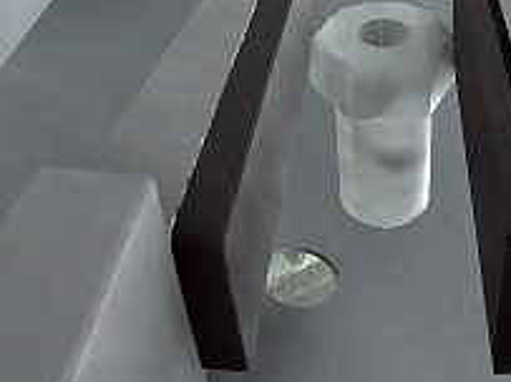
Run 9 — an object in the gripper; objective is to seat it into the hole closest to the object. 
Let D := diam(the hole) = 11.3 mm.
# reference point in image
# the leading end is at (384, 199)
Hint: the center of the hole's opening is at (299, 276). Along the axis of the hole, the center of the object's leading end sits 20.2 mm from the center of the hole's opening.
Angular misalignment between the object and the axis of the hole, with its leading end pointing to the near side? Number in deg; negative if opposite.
-1
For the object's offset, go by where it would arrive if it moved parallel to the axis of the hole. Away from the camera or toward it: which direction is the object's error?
Toward the camera.
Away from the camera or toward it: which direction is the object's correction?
Away from the camera.
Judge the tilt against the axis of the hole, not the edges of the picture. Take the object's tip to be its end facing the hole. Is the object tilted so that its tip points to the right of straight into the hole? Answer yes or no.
yes
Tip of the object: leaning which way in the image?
Right
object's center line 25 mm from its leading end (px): (383, 32)
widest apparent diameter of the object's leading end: 87 px
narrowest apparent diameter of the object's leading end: 60 px
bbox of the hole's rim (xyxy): [259, 247, 337, 307]
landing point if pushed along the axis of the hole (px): (360, 295)
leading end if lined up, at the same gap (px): (314, 178)
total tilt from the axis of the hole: 10°
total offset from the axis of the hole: 9.3 mm
